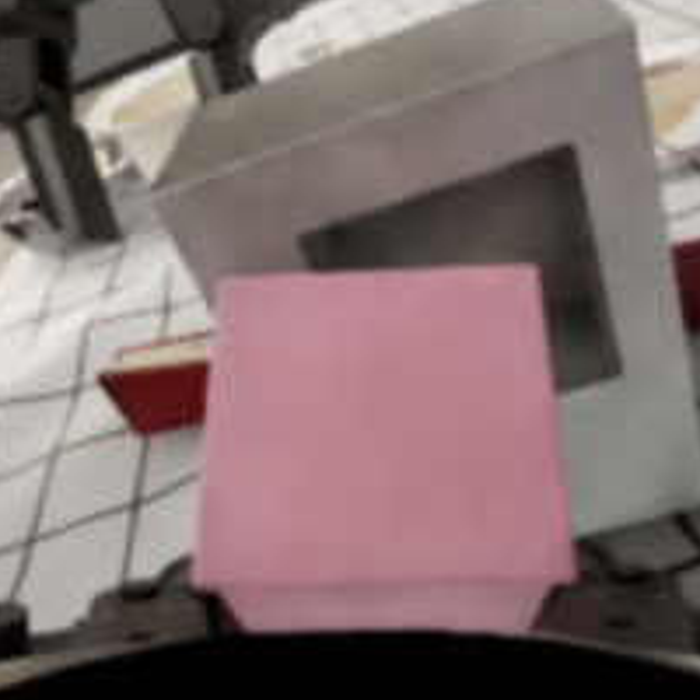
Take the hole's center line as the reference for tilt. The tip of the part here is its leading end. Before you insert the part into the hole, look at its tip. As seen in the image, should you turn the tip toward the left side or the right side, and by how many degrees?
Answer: The left side, 2.7 degrees
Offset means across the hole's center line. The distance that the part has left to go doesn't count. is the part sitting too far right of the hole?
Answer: no
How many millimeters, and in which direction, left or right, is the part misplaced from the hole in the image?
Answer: 17.4 mm, left
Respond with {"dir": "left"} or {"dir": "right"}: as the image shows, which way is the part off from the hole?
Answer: {"dir": "left"}
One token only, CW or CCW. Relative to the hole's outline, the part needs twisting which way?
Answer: CCW
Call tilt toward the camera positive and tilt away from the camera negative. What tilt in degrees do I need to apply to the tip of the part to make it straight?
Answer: -26.0°
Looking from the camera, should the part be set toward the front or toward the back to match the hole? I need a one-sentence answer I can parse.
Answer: It should be set toward the back.
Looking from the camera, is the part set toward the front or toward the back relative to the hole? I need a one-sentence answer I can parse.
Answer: It is set toward the front.
